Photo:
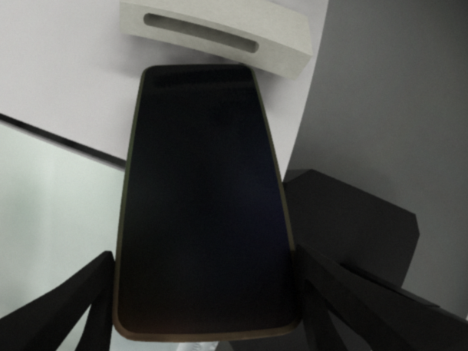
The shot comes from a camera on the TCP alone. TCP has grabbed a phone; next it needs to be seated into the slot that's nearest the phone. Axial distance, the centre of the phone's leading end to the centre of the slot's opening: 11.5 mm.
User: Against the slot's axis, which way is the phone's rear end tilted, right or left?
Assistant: right
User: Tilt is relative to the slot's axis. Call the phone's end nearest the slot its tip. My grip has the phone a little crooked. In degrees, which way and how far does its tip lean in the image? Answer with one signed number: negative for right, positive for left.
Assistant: 10°
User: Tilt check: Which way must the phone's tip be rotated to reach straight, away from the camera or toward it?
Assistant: The tip must be rotated 11° toward the camera.
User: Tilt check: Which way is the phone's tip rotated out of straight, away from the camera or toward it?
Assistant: The tip is rotated 11° away from the camera.
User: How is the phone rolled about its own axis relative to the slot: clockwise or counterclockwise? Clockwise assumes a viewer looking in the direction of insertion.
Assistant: counterclockwise
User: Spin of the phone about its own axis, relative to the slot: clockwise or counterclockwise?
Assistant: counterclockwise
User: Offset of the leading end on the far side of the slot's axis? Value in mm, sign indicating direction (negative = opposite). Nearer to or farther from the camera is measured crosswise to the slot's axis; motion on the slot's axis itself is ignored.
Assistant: 21.9
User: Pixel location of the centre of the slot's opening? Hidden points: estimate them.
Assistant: (201, 31)
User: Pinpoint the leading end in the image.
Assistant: (198, 66)
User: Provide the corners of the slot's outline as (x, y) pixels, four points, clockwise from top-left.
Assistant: (143, 12), (261, 43), (255, 54), (143, 24)
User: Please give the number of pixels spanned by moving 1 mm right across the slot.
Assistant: 1.5
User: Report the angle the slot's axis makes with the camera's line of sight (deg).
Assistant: 38
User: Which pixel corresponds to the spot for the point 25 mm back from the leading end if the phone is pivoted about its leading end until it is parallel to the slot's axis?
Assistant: (190, 93)
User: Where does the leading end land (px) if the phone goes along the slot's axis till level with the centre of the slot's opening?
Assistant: (201, 56)
